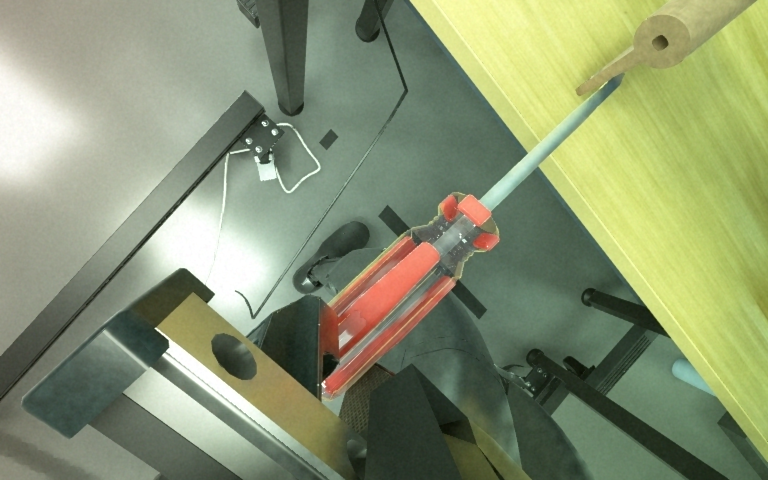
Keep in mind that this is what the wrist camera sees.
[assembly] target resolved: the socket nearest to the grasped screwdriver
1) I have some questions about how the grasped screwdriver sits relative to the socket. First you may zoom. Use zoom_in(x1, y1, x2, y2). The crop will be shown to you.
zoom_in(550, 20, 680, 150)
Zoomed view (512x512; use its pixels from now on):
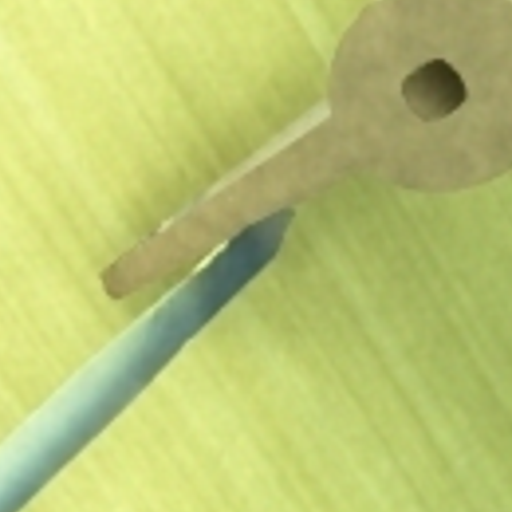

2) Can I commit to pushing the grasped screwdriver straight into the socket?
Not yet. Swing the grasped screwdriver's tail end 5 deg up in the image, pivoting on its leading end. Then slide it straight in.

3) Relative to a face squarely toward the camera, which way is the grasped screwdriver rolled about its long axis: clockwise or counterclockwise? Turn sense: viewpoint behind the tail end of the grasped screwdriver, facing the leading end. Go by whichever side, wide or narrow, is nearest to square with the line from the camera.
clockwise

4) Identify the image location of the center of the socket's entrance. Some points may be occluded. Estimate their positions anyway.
(433, 90)

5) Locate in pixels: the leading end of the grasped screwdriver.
(287, 212)

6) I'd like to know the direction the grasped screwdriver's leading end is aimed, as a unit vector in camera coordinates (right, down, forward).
[0.73, -0.67, 0.12]

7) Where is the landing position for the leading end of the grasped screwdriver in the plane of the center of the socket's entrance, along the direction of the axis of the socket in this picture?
(437, 94)

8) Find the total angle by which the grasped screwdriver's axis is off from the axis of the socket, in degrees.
5 deg
